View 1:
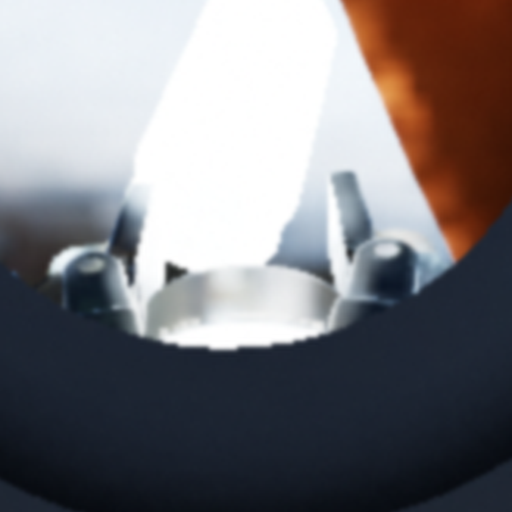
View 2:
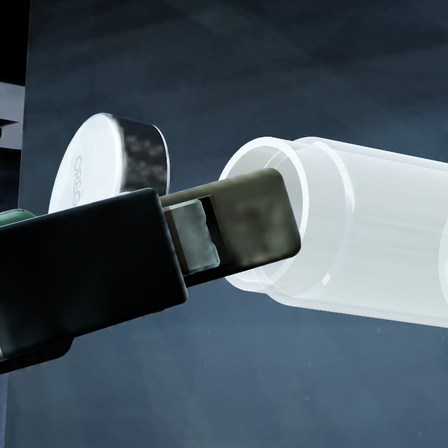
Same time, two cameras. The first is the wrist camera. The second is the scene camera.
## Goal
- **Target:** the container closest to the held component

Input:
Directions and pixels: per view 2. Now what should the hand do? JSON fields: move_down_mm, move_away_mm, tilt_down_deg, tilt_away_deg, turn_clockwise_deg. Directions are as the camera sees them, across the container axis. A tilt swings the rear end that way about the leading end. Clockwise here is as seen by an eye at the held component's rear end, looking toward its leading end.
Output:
{"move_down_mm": -4.4, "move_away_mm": -16.7, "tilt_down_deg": 3, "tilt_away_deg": -15, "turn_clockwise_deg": 0}
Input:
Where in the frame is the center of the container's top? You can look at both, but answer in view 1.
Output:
[200, 224]
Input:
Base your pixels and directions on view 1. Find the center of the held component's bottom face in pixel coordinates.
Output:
[245, 319]
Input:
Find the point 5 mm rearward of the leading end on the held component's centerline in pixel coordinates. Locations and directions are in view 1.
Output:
[246, 339]
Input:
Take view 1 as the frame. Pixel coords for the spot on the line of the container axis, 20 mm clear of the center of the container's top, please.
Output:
[176, 289]
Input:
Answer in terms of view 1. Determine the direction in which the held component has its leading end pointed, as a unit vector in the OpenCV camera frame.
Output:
[0.01, -0.71, 0.70]
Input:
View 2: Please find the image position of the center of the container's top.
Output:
[257, 213]
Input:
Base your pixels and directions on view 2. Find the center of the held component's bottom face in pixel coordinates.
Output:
[131, 211]
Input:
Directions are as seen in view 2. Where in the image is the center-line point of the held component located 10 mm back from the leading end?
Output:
[93, 203]
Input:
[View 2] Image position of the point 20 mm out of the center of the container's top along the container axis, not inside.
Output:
[193, 203]
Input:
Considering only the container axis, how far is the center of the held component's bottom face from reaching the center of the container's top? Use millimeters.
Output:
25.7 mm
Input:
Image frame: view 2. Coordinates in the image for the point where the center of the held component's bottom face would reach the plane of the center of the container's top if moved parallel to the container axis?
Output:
[213, 224]
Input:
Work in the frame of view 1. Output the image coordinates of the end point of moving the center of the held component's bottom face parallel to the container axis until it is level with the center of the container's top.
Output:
[270, 231]
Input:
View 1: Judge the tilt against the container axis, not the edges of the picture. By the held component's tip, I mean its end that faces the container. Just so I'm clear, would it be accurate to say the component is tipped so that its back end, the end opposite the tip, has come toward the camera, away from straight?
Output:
No
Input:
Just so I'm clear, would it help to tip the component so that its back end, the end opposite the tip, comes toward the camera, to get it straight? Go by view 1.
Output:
Yes
